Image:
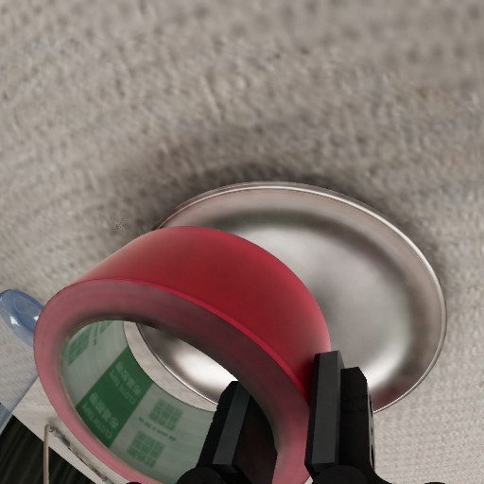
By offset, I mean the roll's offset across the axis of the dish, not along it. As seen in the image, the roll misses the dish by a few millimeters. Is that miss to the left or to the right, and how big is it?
To the left, 29.5 mm

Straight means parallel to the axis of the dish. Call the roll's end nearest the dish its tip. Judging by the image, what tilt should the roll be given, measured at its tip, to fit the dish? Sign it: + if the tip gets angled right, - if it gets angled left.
-4.4°

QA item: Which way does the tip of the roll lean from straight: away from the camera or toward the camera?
The tip leans 10.4° away from the camera.

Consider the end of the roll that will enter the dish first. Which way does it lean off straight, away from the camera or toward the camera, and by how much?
Away from the camera, 10.4°

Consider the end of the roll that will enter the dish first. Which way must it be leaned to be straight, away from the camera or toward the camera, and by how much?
Toward the camera, 10.4°
